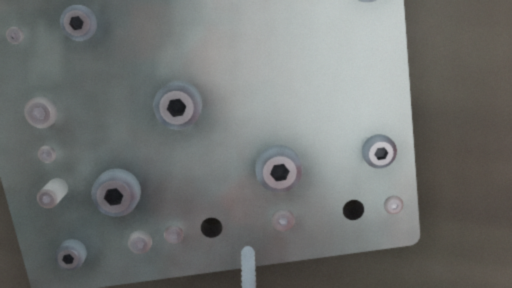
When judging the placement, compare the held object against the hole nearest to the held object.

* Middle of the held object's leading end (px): (247, 250)
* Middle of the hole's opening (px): (211, 227)
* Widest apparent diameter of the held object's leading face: 14 px
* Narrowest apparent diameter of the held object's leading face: 11 px
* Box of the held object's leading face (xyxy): [241, 245, 254, 256]
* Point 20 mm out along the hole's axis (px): (207, 260)
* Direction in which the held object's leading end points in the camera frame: [-0.03, -0.44, 0.90]
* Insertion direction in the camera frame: [-0.03, -0.25, 0.97]
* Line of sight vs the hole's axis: 23.4 degrees
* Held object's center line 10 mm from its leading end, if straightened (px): (248, 270)
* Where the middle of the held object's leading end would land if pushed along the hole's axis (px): (246, 215)

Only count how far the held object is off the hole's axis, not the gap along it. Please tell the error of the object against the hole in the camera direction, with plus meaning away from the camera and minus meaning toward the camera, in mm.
-4 mm

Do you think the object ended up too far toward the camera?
Yes

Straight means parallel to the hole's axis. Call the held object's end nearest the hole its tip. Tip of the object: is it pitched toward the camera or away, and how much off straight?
Toward, 11.4°

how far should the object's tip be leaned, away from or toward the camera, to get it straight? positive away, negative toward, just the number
+11.4°

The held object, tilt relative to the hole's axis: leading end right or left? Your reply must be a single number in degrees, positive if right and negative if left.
-0.5
